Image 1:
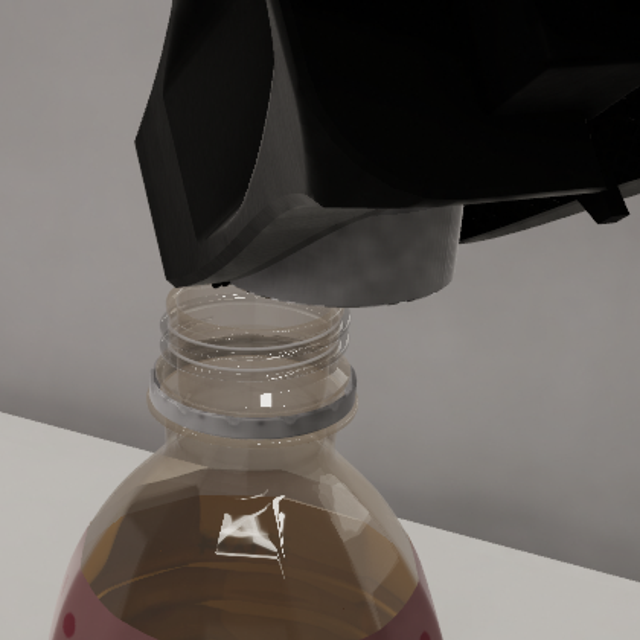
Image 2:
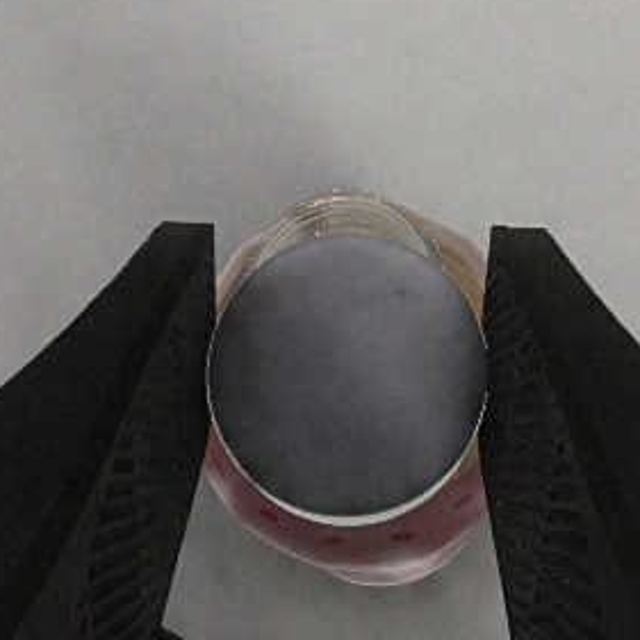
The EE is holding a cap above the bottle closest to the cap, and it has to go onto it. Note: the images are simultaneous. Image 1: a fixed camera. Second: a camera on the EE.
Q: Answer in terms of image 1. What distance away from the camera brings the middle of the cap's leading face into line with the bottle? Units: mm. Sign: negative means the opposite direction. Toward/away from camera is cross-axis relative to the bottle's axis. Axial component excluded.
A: 12.7

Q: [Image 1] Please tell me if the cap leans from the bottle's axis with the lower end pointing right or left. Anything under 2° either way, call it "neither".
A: neither

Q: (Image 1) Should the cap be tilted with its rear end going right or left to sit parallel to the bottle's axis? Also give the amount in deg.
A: Left, 1°

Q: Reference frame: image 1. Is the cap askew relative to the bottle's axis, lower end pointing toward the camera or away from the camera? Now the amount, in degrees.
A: Toward, 1°

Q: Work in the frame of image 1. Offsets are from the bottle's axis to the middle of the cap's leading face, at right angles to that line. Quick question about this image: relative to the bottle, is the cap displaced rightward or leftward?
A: It's displaced rightward.

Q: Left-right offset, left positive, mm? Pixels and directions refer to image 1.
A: -10.0 mm
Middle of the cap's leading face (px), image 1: [330, 266]
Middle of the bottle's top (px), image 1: [253, 296]
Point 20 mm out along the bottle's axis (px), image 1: [258, 157]
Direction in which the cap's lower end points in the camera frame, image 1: [0.03, 0.89, 0.45]
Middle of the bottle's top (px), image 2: [342, 275]
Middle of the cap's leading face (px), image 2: [350, 386]
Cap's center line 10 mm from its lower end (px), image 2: [348, 369]
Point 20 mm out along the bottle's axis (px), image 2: [332, 226]
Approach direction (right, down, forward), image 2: [0.02, 0.43, 0.90]
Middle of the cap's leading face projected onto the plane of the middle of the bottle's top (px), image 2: [354, 400]
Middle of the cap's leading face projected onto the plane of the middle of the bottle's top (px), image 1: [326, 334]
